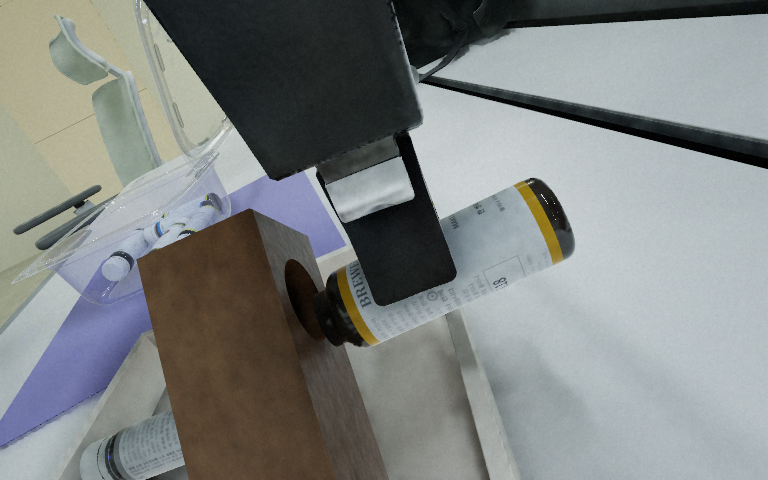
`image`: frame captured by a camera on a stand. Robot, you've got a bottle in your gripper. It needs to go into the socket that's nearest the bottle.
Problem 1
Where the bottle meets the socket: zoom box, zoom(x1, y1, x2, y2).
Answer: zoom(200, 70, 610, 480)
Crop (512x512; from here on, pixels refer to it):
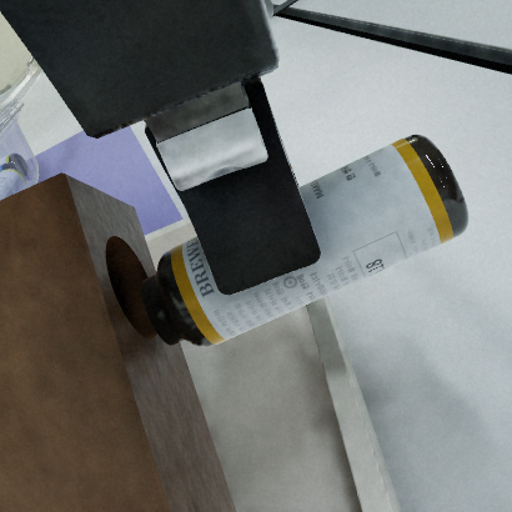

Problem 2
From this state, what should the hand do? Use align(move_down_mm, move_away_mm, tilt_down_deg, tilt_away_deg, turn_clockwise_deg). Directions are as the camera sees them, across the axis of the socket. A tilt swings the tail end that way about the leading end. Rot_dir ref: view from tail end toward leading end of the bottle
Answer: align(-7.4, -2.8, 3, 0, 0)
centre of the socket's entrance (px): [133, 286]
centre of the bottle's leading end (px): [158, 312]
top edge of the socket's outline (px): [113, 235]
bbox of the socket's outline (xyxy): [105, 236, 158, 338]
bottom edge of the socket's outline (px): [153, 338]
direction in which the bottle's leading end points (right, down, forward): [-0.89, 0.43, 0.14]
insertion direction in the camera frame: [-0.91, 0.38, 0.15]
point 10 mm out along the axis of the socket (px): [173, 270]
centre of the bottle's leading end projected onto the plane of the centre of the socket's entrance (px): [149, 315]
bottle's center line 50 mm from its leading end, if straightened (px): [368, 228]
